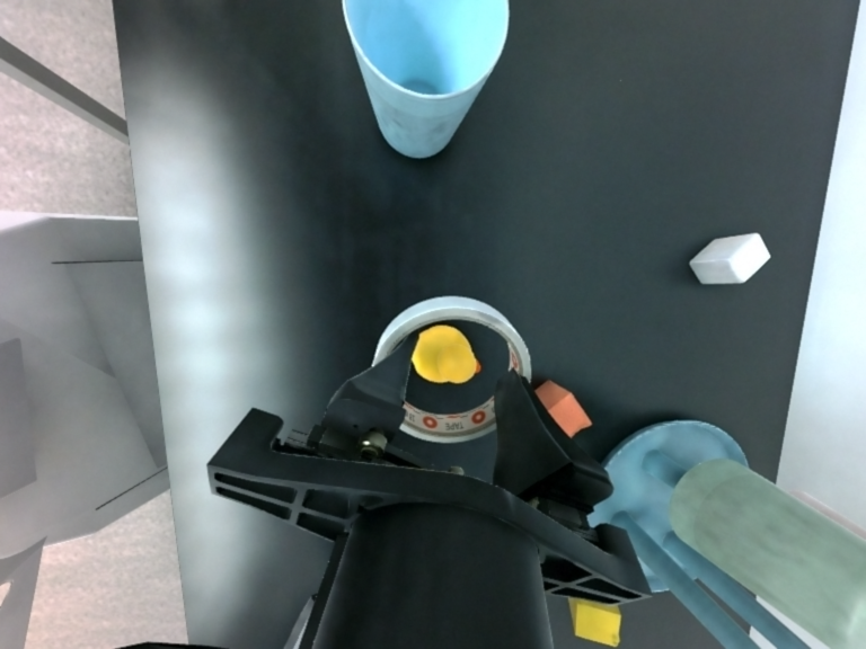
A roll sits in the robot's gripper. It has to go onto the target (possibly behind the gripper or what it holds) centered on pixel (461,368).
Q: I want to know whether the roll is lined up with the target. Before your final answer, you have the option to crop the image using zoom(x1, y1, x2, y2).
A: zoom(340, 240, 550, 450)
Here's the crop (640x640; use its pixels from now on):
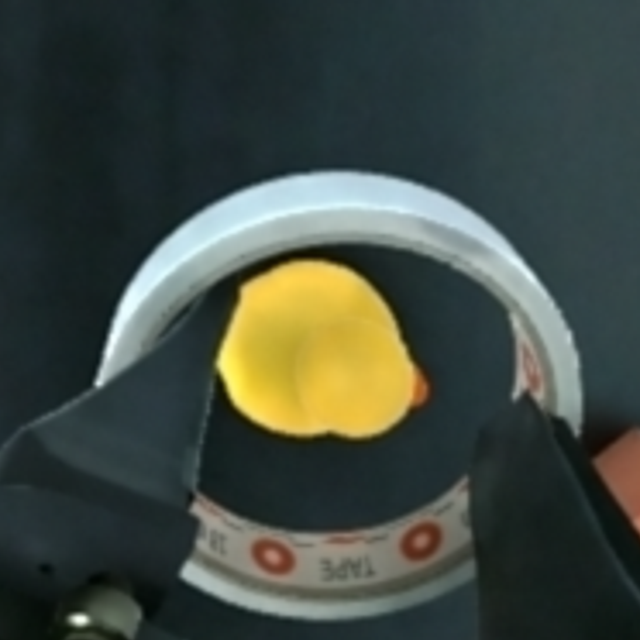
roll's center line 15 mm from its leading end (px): (339, 427)
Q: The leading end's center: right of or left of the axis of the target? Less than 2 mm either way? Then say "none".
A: left
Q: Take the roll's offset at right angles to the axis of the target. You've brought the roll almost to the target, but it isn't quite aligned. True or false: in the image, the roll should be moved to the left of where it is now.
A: False
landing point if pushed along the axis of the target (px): (316, 363)
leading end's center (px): (330, 384)
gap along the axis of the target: 17.2 mm
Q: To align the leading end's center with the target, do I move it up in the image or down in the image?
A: down
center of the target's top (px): (368, 391)
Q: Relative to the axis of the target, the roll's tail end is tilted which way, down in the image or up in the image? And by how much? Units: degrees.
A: down, 17°
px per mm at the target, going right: 4.3
